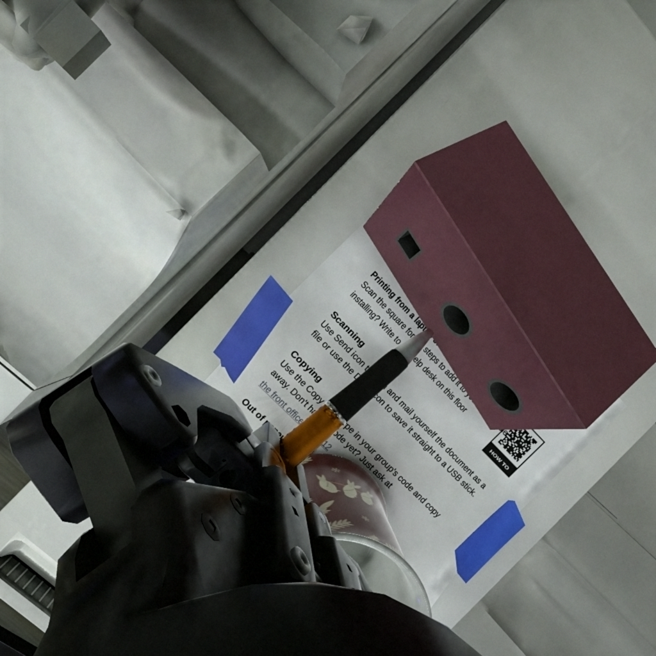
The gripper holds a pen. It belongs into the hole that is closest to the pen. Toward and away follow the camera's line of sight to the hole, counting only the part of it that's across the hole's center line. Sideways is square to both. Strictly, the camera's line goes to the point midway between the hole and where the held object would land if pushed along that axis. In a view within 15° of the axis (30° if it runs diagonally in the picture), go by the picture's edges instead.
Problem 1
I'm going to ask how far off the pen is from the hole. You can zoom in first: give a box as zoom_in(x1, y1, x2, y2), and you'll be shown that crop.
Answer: zoom_in(330, 260, 490, 420)
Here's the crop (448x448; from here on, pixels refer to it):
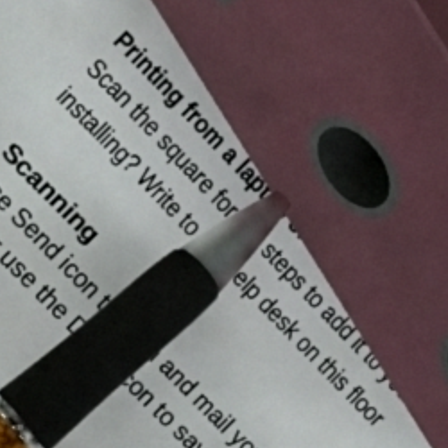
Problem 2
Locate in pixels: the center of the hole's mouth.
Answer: (352, 167)
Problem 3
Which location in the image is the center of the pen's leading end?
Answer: (282, 199)
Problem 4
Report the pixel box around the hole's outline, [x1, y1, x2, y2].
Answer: [317, 126, 389, 208]
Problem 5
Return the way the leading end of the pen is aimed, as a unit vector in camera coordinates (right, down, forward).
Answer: [0.77, -0.62, 0.18]
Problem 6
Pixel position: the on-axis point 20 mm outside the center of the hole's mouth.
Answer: (263, 227)
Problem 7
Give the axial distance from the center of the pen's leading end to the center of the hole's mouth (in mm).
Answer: 14.5 mm
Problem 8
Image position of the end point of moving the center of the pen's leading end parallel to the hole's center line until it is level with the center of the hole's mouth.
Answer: (346, 156)
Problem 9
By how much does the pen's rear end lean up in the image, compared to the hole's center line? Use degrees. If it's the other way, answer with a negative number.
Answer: -6.5
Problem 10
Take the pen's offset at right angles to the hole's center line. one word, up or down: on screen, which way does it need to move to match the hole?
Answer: down
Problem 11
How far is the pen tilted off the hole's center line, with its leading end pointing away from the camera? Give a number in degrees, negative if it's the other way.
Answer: -11.8
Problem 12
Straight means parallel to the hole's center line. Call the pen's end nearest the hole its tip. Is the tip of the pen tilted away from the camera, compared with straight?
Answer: No
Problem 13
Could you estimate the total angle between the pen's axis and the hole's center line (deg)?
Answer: 13.5°
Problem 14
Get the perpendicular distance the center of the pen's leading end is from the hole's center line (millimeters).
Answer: 2.1 mm
